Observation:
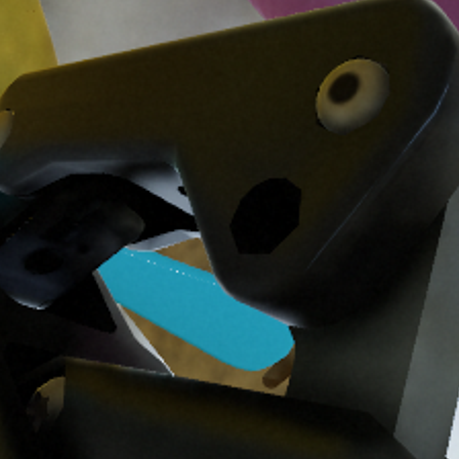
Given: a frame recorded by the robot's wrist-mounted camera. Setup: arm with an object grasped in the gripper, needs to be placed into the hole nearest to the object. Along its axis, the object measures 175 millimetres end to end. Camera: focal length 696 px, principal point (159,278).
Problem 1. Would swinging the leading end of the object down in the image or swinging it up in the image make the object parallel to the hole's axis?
Up
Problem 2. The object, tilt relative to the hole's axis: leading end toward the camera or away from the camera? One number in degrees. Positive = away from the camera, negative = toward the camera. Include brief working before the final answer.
If it were straight, the object would be seen about 25° from end-on
It's seen about 42° from end-on
Its tail end leans 42 - 25 = 17° away from the camera, so its leading end points toward the camera
Answer: -17
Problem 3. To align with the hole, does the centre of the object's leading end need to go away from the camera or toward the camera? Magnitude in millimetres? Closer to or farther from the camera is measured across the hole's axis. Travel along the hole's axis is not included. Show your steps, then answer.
Leading end at (284,348), hole at (291,360)
Gap along the axis ≈ 18.6 mm
Pushed straight in, it lands at (309,354)
Its miss has a component of 16.3 px toward the camera
Scale that way ≈ 2.97 px/mm
Offset = 16.3 / 2.97 = 5.5 mm
Answer: Away, 5.5 mm
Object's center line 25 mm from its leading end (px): (227,322)
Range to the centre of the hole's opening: 22.6 cm
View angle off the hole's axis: 24°
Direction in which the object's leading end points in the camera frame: [0.72, 0.34, 0.60]
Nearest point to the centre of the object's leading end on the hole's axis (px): (265,354)
